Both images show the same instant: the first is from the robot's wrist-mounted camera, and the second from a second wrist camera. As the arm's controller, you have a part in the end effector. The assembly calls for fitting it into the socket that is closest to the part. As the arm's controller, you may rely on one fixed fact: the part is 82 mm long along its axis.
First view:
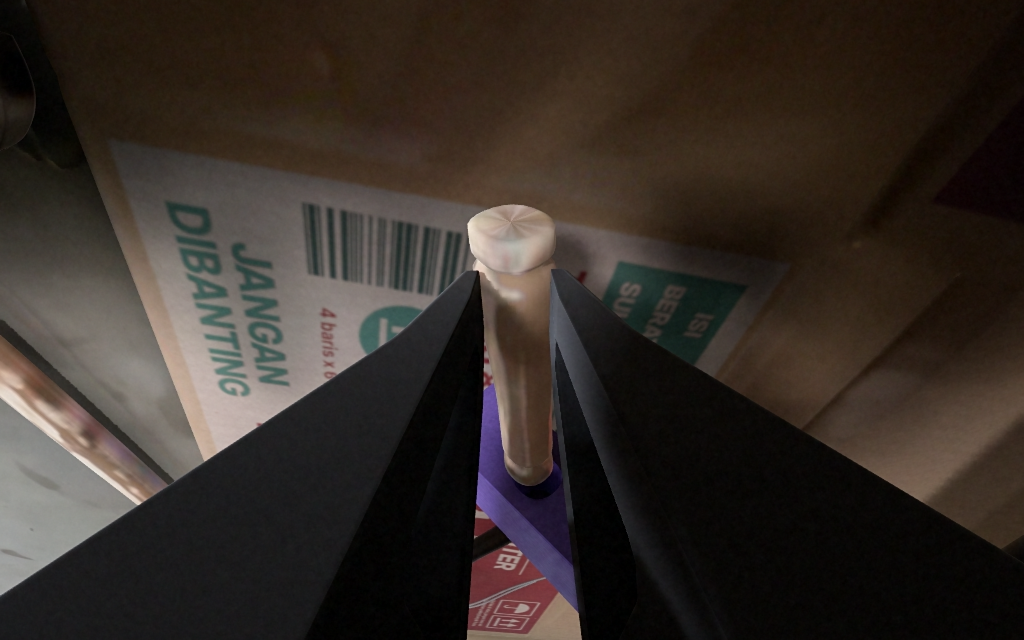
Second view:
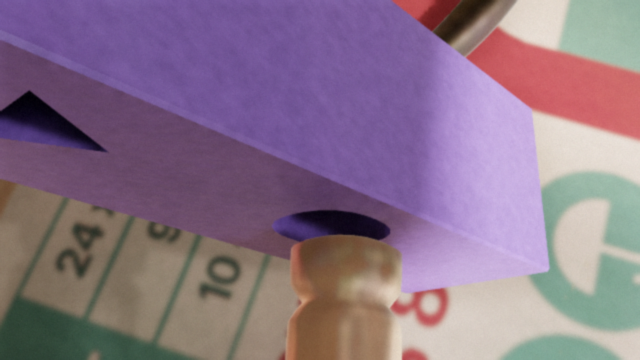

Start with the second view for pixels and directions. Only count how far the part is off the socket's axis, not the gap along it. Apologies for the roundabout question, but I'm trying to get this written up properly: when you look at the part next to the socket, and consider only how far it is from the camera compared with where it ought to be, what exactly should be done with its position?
Move it closer to the camera

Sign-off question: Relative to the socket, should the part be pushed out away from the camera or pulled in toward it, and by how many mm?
In toward the camera, 2.6 mm

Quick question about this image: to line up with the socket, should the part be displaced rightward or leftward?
It should be displaced leftward.

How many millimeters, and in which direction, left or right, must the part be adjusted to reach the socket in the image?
2.1 mm, left

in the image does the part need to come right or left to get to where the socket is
left
